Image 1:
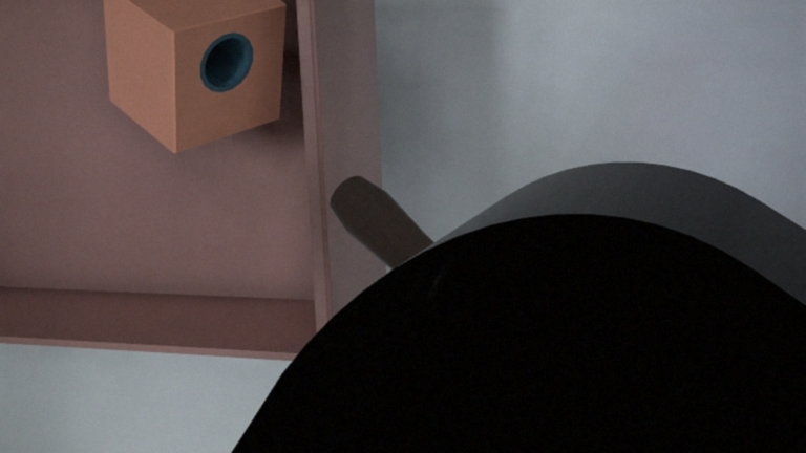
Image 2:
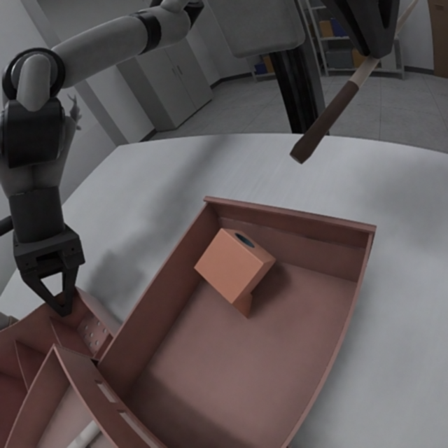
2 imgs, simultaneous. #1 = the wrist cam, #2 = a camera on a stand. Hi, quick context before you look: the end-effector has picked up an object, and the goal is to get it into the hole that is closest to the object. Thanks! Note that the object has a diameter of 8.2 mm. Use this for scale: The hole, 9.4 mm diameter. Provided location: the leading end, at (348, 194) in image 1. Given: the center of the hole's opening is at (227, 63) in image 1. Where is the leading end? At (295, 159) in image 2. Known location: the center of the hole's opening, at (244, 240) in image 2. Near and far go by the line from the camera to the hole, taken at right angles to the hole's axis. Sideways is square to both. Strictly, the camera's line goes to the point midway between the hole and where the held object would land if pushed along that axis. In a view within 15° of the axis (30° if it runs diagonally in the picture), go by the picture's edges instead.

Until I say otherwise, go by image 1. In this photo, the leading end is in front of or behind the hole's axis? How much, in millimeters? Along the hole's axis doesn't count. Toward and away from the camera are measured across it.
In front, 5.6 mm
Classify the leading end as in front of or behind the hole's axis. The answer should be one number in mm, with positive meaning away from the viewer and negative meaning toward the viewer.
-5.6
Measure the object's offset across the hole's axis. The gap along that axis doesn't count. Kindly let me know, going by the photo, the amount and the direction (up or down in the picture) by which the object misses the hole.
Down, 5.8 mm
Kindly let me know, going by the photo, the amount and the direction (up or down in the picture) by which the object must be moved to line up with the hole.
Up, 5.8 mm
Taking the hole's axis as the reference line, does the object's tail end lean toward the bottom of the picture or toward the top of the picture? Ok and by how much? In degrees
Down, 5.8°
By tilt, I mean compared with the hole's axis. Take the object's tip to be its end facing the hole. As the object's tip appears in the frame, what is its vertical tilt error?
Tip tilted up
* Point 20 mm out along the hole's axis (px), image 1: (297, 112)
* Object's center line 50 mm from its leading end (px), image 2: (357, 79)
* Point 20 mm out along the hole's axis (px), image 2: (269, 204)
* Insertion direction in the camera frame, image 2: [-0.55, 0.81, 0.20]
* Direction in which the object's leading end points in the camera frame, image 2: [-0.60, 0.75, 0.28]
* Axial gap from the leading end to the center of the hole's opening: 42.1 mm
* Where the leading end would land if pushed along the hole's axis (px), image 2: (238, 240)
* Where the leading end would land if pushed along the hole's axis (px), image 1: (188, 76)
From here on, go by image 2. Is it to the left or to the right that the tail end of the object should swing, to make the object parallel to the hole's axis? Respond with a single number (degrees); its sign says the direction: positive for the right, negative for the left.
-4.4
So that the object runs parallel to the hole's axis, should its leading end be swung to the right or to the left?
Right
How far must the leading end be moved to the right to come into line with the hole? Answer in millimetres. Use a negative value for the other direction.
2.0
